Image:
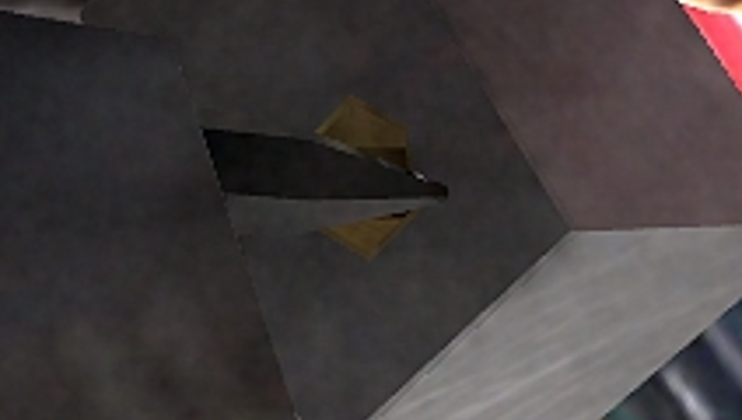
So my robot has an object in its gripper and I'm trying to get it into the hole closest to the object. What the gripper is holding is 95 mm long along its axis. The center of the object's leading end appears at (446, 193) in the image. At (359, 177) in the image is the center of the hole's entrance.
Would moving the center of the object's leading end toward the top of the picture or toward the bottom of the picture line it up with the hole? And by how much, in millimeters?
Up, 1.2 mm
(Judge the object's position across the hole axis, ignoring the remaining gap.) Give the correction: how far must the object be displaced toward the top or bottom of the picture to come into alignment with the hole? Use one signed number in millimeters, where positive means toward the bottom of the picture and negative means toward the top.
-1.2 mm
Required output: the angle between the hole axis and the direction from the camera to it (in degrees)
41.5°
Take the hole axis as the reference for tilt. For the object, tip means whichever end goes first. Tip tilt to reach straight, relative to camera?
10.6° away from the camera.
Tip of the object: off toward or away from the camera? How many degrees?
Toward, 10.6°
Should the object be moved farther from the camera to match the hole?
Yes
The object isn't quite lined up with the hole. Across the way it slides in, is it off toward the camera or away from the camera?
toward
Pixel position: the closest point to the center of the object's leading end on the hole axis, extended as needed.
(345, 177)
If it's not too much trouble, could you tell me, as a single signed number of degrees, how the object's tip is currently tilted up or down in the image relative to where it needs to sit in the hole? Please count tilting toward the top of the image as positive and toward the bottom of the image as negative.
-5.0°
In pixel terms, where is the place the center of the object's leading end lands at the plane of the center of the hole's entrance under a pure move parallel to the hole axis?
(460, 193)
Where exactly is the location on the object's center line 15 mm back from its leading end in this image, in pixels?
(265, 176)
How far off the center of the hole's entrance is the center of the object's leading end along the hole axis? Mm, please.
1.5 mm
